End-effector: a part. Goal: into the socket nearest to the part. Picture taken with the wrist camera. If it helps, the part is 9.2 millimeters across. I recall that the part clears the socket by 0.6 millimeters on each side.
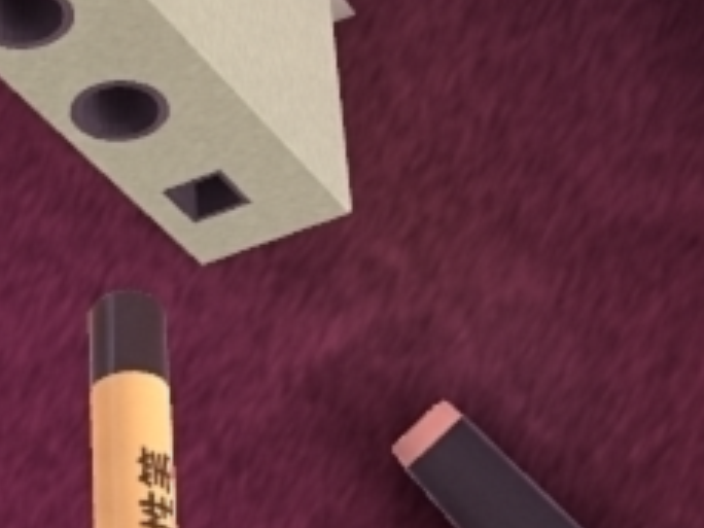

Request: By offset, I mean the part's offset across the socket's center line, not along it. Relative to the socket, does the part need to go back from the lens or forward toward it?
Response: Back from the lens, 4 mm.
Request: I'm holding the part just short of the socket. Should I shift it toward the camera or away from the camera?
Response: I should shift it away from the camera.
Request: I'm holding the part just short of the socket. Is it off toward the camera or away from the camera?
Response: It's off toward the camera.
